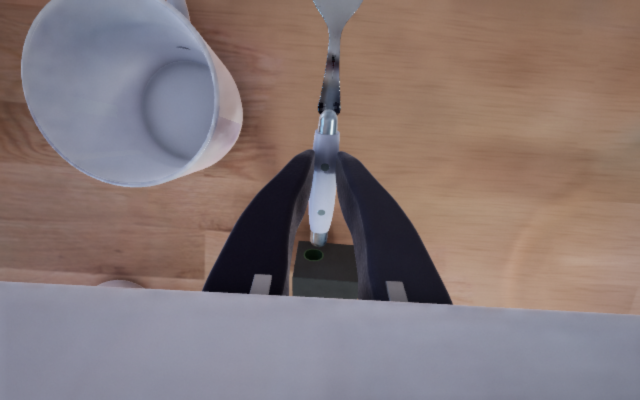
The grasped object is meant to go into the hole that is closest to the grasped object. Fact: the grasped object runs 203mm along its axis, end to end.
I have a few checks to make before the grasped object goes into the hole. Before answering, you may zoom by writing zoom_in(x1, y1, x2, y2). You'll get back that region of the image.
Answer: zoom_in(260, 190, 360, 290)
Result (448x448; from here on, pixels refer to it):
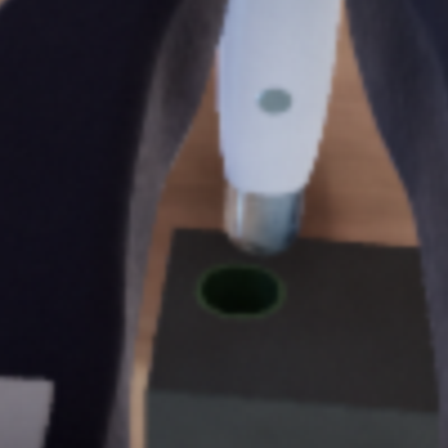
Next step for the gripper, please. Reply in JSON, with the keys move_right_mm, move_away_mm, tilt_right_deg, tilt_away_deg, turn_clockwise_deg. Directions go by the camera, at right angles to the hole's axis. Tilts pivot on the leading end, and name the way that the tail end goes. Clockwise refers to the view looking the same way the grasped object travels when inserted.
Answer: {"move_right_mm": -3.0, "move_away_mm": -0.1, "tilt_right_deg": 0, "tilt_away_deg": 1, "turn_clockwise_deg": 0}
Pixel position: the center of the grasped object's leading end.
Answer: (261, 248)
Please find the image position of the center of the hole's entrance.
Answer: (240, 291)
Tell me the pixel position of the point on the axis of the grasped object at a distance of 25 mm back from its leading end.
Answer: (269, 139)
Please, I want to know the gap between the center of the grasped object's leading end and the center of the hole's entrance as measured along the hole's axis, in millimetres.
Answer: 11
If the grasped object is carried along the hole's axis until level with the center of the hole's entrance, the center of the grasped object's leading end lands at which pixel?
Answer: (257, 292)
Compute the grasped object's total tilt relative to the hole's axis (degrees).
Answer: 1
